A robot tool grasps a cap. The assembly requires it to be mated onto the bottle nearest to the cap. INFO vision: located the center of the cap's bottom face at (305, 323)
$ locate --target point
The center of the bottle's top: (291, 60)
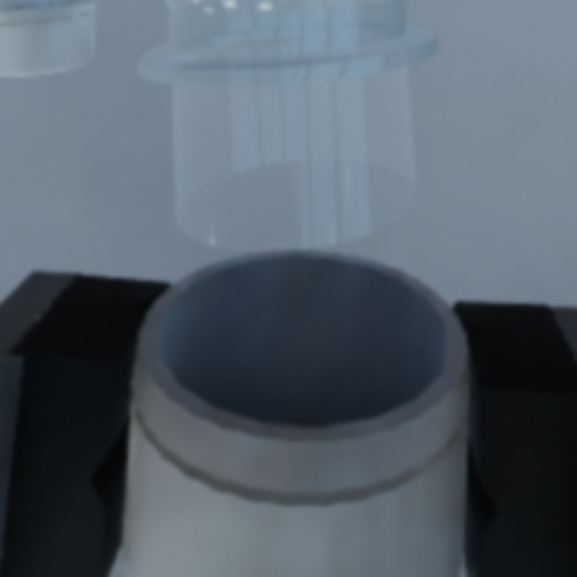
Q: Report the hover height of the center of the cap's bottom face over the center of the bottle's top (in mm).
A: 23 mm
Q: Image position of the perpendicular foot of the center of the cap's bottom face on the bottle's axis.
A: (302, 283)
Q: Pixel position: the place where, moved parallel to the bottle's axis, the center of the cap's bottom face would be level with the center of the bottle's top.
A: (292, 72)
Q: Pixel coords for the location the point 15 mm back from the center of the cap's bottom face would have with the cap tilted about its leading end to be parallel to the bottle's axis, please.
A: (314, 504)
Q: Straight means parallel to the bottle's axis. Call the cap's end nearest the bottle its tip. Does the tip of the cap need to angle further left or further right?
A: Further left
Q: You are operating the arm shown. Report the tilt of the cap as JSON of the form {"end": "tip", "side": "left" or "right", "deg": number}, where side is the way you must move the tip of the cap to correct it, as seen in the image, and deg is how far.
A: {"end": "tip", "side": "left", "deg": 7}
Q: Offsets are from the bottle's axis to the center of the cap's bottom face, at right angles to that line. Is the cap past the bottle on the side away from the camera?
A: No
